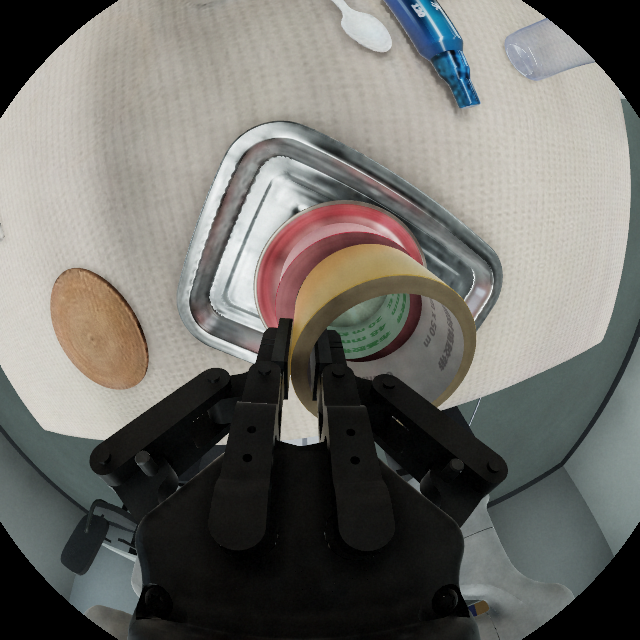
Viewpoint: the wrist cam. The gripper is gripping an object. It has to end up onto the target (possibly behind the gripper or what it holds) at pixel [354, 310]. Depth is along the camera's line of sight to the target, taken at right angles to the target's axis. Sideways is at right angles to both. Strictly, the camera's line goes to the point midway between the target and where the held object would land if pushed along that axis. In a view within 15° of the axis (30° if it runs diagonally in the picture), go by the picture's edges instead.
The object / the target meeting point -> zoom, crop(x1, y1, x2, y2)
crop(230, 170, 540, 480)
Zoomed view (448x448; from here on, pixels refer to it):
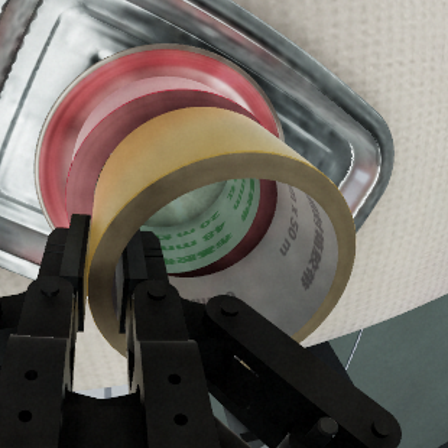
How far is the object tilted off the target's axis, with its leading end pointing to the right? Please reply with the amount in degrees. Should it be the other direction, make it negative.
+1
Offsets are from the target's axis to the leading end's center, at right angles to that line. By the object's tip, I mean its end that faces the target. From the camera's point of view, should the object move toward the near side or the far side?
Toward the near side.
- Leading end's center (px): [197, 208]
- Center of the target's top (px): [180, 203]
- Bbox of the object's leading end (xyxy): [94, 106, 291, 289]
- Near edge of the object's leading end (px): [154, 117]
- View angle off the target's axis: 28°
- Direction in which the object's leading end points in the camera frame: [-0.04, -0.47, 0.88]
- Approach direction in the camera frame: [-0.06, -0.46, 0.89]
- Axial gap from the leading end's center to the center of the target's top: 3.2 mm
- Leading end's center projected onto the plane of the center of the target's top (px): [196, 205]
